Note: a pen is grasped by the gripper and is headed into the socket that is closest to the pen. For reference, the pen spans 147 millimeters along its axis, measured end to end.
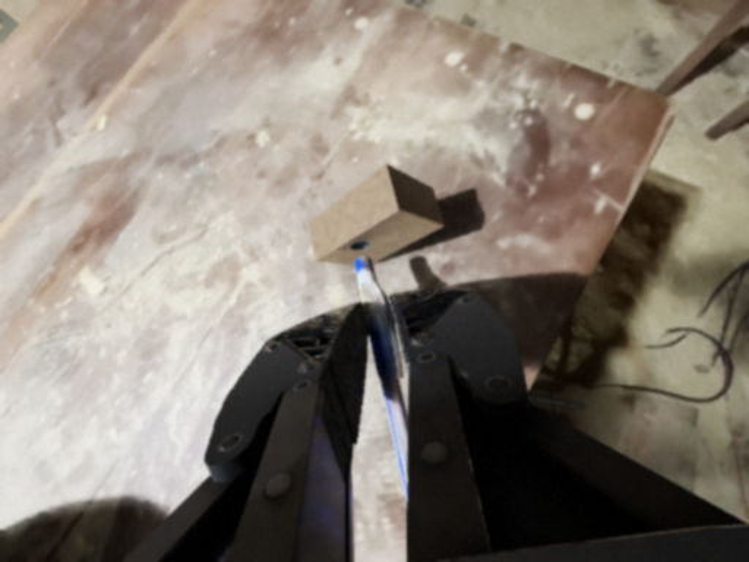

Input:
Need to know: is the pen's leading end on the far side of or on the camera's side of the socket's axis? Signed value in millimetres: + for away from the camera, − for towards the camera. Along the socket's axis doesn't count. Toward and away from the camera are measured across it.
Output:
1.8

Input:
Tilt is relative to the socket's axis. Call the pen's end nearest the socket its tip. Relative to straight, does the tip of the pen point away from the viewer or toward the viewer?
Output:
away

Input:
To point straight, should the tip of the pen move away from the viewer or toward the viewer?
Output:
toward

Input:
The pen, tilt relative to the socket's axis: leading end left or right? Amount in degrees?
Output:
Right, 1°

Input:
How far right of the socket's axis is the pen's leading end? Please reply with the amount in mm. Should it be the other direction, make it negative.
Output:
-0.2

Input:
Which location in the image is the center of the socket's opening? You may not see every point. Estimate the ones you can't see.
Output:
(360, 245)

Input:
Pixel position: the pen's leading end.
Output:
(362, 258)

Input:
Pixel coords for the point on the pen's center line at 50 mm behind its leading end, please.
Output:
(383, 354)

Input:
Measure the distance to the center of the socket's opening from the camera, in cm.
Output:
15.7 cm

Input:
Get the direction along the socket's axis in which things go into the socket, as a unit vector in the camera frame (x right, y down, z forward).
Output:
[-0.22, -0.94, 0.25]

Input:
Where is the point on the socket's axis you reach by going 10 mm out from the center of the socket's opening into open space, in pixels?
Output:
(364, 264)

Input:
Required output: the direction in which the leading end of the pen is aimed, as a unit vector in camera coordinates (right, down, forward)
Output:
[-0.20, -0.88, 0.43]

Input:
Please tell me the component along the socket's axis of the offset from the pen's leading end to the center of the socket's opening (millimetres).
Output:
6.1 mm

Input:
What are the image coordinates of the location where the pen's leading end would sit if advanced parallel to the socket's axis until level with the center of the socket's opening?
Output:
(360, 247)
